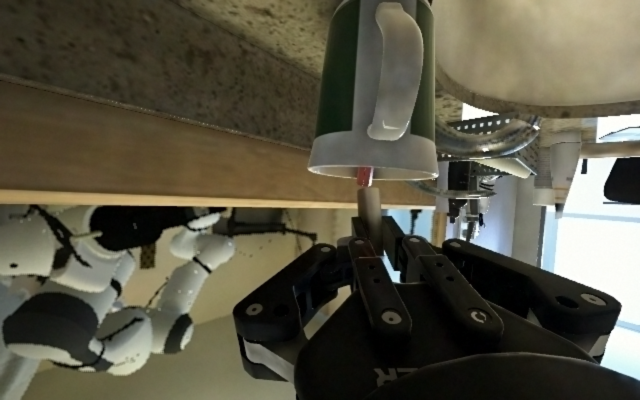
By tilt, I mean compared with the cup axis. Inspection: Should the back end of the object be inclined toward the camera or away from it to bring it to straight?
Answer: The back end should be inclined 10° away from the camera.

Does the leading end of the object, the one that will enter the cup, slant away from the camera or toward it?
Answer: away

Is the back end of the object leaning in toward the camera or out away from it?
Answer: toward

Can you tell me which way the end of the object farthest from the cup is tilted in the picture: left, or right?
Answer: Right
